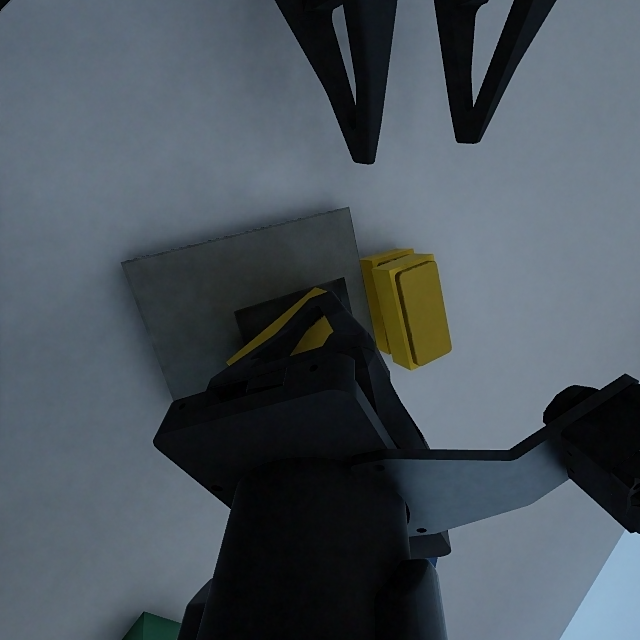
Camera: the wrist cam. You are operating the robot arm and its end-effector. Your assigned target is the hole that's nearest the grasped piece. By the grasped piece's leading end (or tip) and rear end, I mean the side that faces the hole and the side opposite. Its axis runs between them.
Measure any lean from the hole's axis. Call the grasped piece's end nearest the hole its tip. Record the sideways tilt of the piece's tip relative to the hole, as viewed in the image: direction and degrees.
Left, 9°
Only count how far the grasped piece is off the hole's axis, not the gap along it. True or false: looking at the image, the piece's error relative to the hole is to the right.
False
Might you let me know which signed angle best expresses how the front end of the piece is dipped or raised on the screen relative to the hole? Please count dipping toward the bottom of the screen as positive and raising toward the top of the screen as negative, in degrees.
-6°
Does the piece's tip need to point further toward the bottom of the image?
Yes
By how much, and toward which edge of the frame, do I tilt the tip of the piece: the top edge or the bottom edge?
6° toward the bottom edge
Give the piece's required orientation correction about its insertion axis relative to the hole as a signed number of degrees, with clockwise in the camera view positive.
21°
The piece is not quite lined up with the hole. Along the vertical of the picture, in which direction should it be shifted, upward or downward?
Upward
